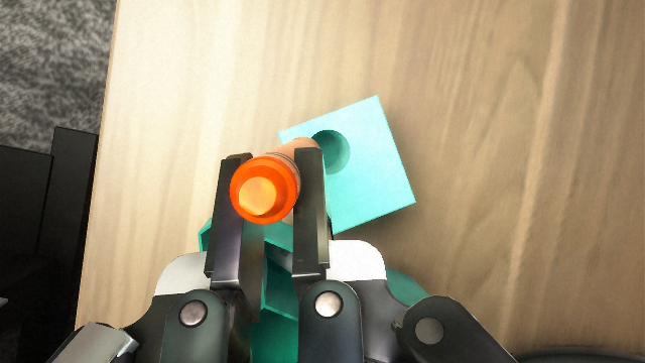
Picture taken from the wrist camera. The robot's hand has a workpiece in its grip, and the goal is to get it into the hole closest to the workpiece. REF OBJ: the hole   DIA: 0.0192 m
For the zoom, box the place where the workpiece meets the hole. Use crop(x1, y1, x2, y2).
crop(210, 90, 380, 260)
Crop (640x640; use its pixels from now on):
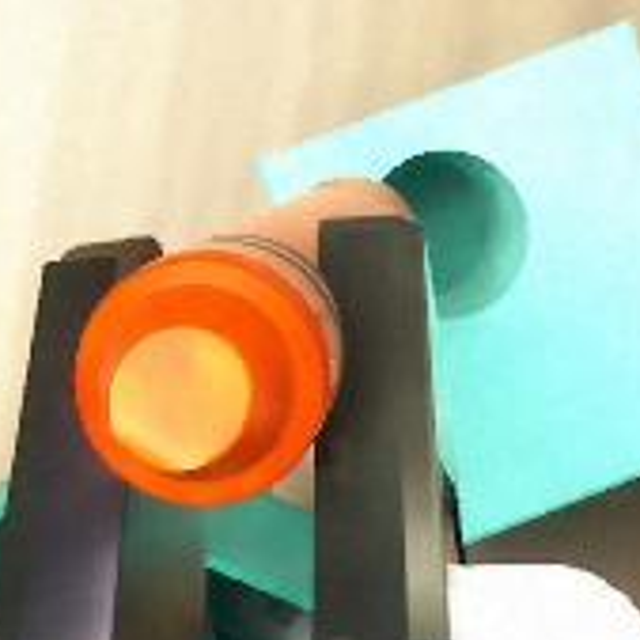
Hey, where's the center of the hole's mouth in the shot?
(445, 235)
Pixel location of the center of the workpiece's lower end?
(353, 240)
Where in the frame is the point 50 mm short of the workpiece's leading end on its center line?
(306, 283)
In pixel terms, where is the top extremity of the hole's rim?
(445, 149)
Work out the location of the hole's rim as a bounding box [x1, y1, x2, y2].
[361, 150, 528, 319]
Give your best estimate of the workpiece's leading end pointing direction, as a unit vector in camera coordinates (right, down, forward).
[0.05, -0.12, 0.99]
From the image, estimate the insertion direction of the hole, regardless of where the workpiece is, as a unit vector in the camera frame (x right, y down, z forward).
[-0.09, -0.09, 0.99]
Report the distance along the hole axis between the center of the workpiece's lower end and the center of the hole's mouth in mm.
Can't tell exactly when looking along the axis: about 0 to 16 mm. A side view would settle it.
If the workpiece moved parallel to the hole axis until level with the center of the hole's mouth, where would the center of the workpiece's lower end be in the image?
(351, 239)
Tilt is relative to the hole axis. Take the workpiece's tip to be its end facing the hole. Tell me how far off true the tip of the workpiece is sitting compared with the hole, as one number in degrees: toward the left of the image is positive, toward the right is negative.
-8°
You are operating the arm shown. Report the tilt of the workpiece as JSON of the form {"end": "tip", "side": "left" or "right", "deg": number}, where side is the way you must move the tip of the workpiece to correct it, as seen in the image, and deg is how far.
{"end": "tip", "side": "left", "deg": 8}
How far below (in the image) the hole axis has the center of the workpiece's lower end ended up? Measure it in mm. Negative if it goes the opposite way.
+0.4
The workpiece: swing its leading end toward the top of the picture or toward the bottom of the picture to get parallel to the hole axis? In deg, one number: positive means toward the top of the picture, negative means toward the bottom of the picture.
-2
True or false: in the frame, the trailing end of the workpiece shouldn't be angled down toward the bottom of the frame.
True
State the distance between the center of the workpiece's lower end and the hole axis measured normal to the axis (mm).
10.6 mm
